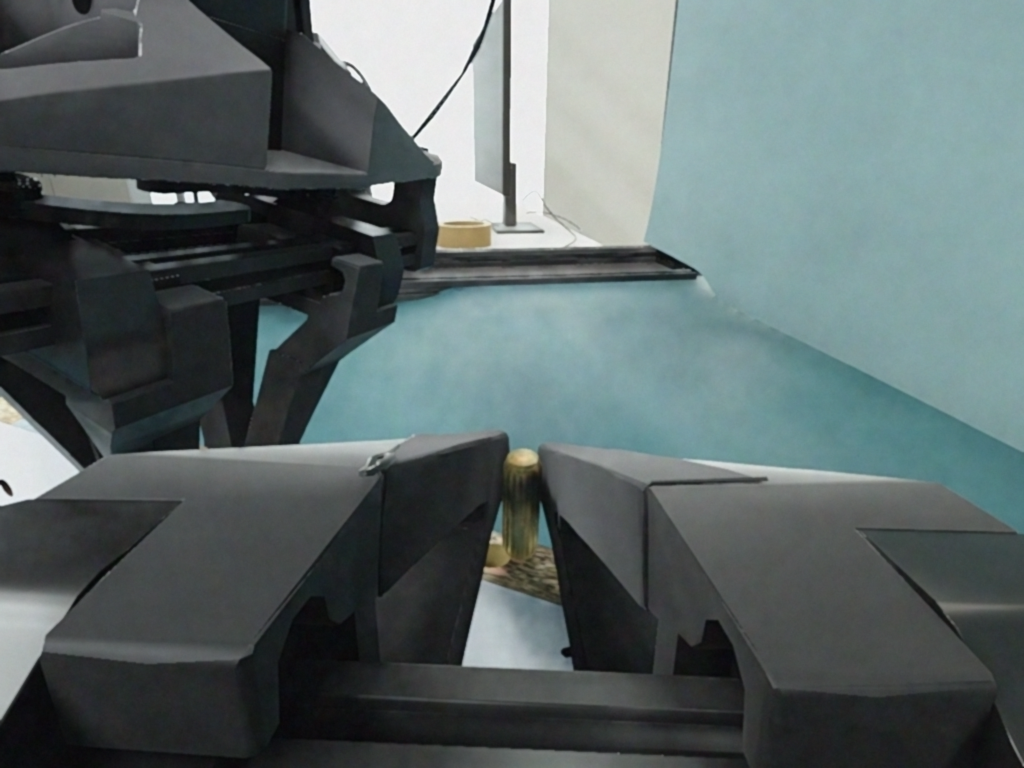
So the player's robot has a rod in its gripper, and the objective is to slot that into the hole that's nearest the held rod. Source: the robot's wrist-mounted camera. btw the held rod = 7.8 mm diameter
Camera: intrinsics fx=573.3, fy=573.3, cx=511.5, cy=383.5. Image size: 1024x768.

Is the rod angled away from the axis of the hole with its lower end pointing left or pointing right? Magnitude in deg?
Left, 1 deg
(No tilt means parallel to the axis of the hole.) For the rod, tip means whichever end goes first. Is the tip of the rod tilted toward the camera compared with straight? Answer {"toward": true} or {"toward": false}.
{"toward": false}
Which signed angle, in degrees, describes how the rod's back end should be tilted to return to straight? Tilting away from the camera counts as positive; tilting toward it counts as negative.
+5°
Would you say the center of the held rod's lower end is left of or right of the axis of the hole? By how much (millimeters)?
Right, 6 mm
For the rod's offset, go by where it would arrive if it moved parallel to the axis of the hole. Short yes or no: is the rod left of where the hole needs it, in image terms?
No
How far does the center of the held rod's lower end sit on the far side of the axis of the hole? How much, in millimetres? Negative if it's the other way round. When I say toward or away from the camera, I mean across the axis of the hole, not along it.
0
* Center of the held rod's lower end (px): x=519, y=551
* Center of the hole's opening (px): x=491, y=555
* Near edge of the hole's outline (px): x=491, y=568
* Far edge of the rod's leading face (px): x=519, y=539
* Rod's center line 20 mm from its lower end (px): x=522, y=476
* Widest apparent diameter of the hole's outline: 37 px
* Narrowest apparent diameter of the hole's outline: 24 px
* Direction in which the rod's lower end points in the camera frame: [-0.02, 0.89, 0.46]
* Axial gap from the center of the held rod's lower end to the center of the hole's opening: 1 mm
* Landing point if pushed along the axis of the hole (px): x=519, y=556
